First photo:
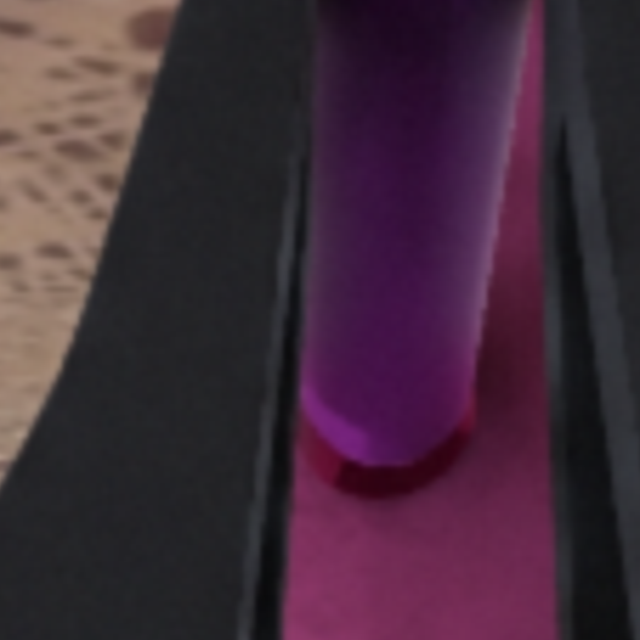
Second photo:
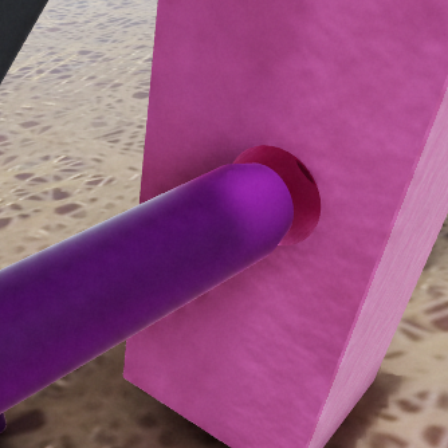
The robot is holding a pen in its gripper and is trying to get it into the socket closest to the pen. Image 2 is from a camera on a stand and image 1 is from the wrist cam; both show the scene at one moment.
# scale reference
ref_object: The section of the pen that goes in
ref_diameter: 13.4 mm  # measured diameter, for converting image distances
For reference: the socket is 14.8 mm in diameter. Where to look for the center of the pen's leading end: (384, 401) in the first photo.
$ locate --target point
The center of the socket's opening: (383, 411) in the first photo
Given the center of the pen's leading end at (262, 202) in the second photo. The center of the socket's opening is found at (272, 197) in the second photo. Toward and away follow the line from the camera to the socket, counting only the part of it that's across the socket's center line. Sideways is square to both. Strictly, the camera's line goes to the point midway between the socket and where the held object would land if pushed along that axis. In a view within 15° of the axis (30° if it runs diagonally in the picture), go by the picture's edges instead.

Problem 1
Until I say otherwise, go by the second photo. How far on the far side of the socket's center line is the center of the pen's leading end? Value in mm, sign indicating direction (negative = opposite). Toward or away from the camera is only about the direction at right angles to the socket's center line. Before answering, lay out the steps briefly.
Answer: The second photo: leading end at (262, 202), socket at (272, 197)
The first photo: leading end at (384, 401), socket at (383, 411)
Let g be the gap along the axis, d the offset away from the second photo's camera, and s the offset downward in the second photo
s ≈ -0.3 mm
In the second photo it looks 1.5 mm out along the axis: 0.63 g + 0.77 d = 1.5
In the first photo it looks 0.3 mm across the axis (right is positive): 0.89 d - 0.46 s = 0.3
Solving: g = 2.2 mm, d = 0.2 mm
Final answer: 0.2
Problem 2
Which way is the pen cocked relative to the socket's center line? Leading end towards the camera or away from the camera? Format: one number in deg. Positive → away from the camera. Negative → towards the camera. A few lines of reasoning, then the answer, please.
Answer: If it were straight, the pen would be seen about 40° from end-on
It's seen about 47° from end-on
Its rear end leans 47 - 40 = 7° away from the camera, so its leading end points towards the camera
Final answer: -7
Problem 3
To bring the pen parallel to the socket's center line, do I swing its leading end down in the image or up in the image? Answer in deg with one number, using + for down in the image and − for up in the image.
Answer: -8
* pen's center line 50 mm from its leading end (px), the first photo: (412, 70)
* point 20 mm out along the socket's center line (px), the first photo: (344, 300)
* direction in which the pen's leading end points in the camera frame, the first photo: [-0.10, 0.56, 0.82]
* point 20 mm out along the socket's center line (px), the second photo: (187, 263)
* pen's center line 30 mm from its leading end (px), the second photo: (87, 294)
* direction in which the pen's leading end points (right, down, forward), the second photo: [0.72, -0.43, 0.54]
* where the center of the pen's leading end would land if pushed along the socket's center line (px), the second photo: (270, 195)
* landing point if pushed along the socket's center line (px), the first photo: (388, 412)
